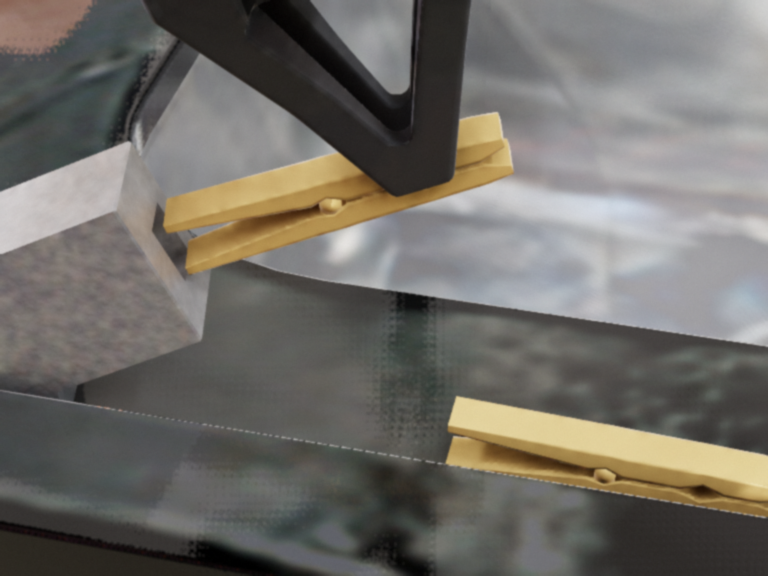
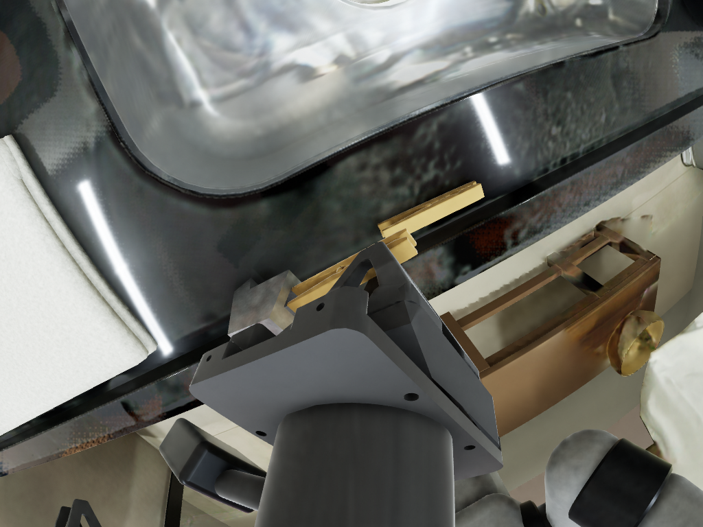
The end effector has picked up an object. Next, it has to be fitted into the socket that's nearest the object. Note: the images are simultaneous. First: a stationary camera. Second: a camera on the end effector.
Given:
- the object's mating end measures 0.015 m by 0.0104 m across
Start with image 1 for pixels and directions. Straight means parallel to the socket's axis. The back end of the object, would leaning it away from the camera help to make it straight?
No
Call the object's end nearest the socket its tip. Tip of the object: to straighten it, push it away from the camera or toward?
Away
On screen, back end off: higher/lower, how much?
Lower, 4°
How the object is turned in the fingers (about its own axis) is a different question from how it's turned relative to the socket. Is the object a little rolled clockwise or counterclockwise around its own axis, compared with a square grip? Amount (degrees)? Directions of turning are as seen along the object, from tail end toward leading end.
2° counterclockwise
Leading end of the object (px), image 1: x=178, y=237
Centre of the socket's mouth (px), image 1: x=171, y=242
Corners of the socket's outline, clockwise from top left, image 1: x=157, y=202, x=190, y=252, x=185, y=282, x=151, y=231
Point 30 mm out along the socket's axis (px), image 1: x=288, y=198
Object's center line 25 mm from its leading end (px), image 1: x=279, y=207
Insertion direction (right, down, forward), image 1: [-0.91, 0.32, 0.25]
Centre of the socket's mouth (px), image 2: x=293, y=302
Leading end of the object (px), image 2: x=295, y=301
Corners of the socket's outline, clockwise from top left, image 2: x=291, y=287, x=303, y=299, x=296, y=318, x=283, y=306
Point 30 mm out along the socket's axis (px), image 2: x=333, y=286
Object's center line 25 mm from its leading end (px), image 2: x=328, y=284
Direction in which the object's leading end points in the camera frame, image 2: [-0.80, 0.43, 0.42]
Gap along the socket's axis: 1.8 mm
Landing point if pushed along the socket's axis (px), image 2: x=293, y=302
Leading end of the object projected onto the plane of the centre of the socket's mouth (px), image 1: x=170, y=239
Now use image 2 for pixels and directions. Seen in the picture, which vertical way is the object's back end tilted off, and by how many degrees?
Up, 4°
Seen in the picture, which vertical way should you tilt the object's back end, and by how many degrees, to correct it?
Down, 4°
